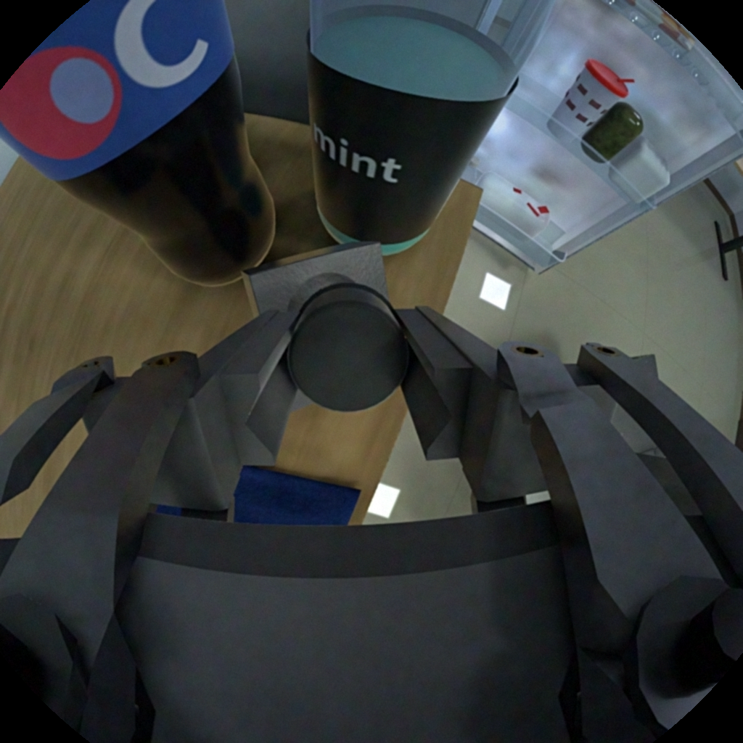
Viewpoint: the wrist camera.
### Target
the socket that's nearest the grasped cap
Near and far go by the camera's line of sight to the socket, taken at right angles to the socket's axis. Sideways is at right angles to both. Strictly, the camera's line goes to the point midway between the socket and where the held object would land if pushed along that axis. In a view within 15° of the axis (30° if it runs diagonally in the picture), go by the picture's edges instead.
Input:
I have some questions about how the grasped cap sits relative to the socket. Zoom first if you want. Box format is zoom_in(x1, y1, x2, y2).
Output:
zoom_in(210, 200, 440, 430)
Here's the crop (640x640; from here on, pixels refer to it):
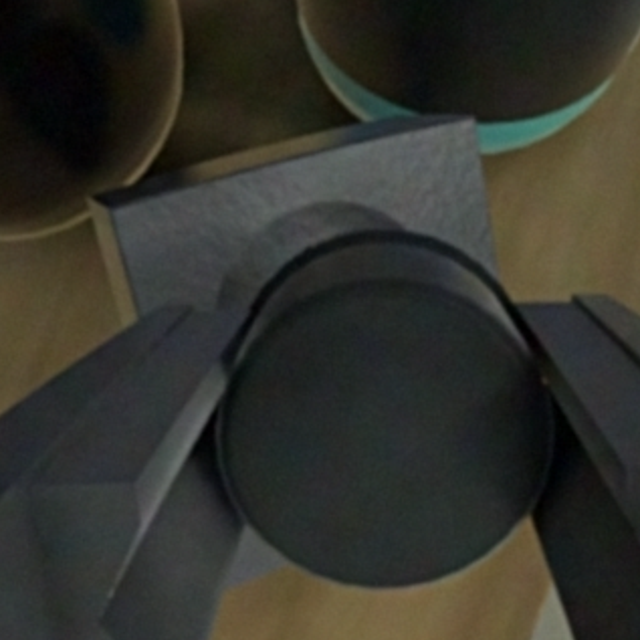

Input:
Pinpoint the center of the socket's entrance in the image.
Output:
(331, 322)

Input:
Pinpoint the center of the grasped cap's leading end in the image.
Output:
(382, 375)

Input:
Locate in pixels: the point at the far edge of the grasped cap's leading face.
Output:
(497, 455)

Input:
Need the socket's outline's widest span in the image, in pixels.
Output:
243 px

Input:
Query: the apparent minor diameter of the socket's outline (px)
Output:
219 px

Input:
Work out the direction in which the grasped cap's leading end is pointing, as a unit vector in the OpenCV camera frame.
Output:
[-0.09, -0.40, 0.91]

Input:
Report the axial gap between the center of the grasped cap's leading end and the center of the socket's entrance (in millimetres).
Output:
31.8 mm

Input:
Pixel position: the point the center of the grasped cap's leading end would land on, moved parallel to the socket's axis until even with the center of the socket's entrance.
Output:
(300, 325)

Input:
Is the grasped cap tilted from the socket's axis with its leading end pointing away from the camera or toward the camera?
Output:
Away

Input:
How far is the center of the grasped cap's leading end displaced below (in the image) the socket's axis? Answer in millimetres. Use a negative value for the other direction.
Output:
+2.9

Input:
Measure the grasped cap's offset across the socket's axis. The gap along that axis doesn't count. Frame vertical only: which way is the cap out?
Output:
Toward the bottom

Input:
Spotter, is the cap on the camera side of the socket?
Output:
Yes

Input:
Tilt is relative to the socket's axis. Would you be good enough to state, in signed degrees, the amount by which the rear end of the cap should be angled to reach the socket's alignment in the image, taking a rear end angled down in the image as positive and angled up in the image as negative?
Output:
-14°

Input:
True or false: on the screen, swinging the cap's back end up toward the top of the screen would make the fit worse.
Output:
False
